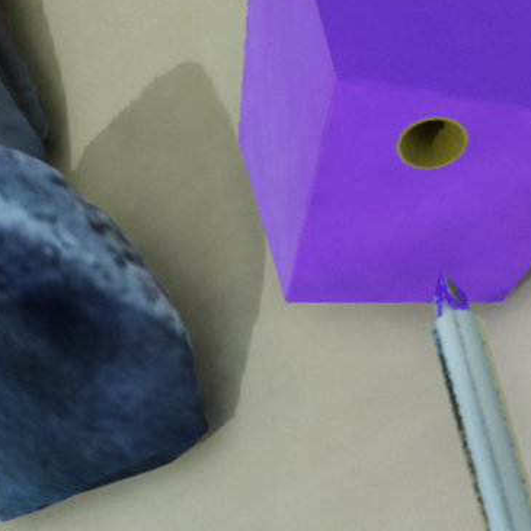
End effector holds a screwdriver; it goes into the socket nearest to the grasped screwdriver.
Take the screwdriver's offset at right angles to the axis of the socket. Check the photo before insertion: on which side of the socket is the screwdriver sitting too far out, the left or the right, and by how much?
The left, 4.0 mm

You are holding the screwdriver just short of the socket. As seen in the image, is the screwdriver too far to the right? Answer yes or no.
No

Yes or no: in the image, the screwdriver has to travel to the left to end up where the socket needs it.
No

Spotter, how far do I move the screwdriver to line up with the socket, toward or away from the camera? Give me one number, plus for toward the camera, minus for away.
+3.5 mm

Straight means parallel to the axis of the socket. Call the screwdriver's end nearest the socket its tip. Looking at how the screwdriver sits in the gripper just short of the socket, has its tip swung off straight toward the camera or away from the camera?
Its tip has swung 18.5° away from the camera.

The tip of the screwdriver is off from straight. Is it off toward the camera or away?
away

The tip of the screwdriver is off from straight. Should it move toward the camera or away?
toward
